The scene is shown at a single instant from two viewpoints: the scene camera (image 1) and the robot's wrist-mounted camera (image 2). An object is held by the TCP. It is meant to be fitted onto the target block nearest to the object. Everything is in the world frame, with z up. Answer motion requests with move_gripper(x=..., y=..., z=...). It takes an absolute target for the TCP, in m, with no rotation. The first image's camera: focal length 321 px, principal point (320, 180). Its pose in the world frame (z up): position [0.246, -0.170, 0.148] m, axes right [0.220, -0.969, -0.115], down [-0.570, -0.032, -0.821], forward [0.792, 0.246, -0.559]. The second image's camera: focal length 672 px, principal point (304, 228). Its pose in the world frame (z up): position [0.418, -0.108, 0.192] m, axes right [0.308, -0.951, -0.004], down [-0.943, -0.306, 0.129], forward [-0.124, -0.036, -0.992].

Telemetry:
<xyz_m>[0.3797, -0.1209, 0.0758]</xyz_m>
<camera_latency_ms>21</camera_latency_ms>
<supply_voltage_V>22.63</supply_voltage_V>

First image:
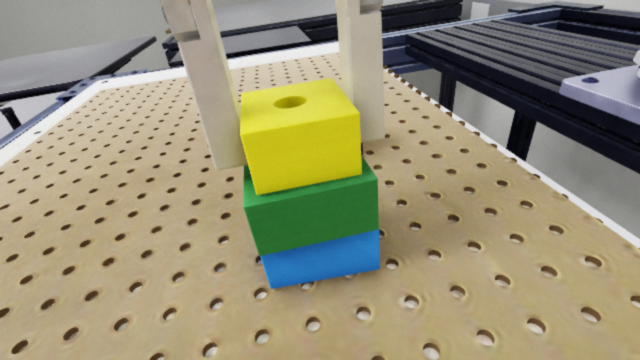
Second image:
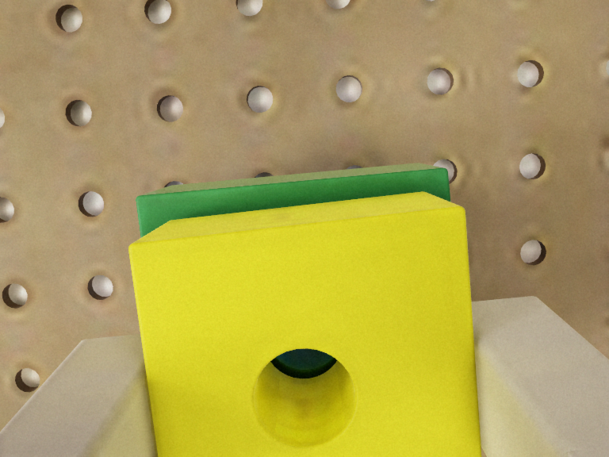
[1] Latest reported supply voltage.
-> 22.63 V
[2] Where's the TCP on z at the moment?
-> 0.0758
